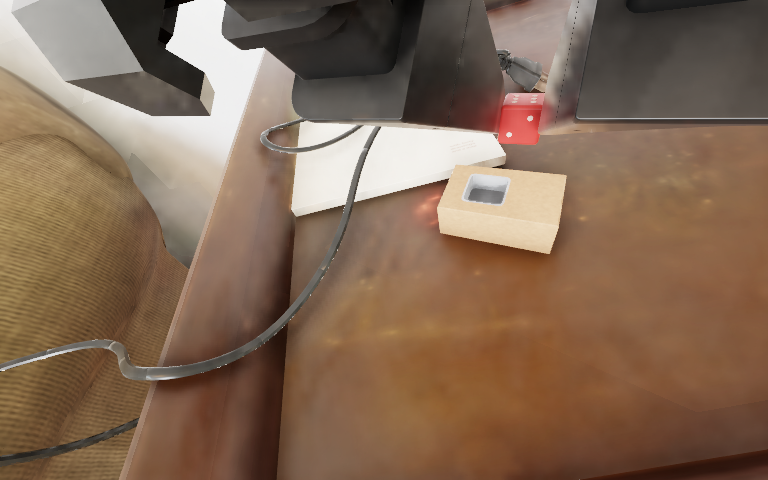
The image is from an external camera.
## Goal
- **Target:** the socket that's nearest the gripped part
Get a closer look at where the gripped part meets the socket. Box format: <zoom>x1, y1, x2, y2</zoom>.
<zoom>450, 60, 620, 230</zoom>
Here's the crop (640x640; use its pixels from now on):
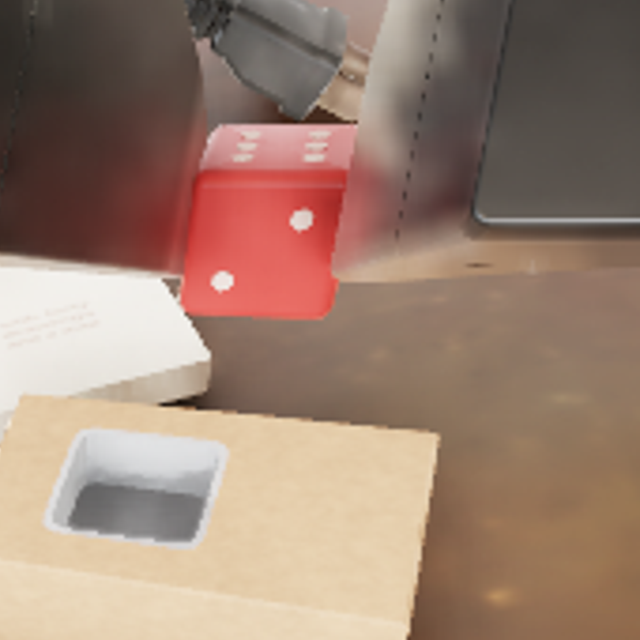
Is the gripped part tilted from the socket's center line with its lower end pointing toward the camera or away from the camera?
Toward
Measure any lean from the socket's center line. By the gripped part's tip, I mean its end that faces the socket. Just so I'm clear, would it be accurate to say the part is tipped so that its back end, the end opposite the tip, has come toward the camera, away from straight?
No
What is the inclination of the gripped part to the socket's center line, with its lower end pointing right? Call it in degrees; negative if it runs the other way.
-2
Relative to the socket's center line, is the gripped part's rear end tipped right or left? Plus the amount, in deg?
Right, 2°
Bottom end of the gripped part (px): x=258, y=290
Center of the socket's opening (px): x=135, y=485
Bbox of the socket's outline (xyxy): [47, 431, 223, 546]
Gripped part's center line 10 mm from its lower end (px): x=274, y=190
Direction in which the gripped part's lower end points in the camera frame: [0.14, 0.74, 0.66]
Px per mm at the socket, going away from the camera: 5.9
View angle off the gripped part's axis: 66°
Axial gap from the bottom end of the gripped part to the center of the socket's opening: 25 mm
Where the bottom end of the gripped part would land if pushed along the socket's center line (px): x=234, y=472
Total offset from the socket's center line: 11 mm
